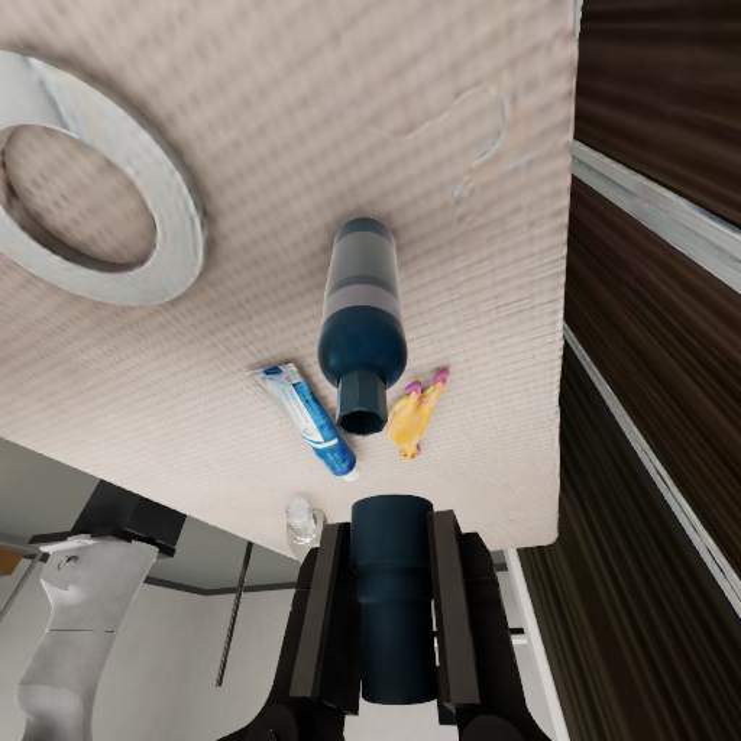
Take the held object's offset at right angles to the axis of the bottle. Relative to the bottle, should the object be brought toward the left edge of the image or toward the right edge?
It should be brought toward the left edge.
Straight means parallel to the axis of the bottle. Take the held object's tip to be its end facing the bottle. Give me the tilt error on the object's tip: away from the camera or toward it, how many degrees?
Toward the camera, 5°
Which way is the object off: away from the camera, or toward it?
away
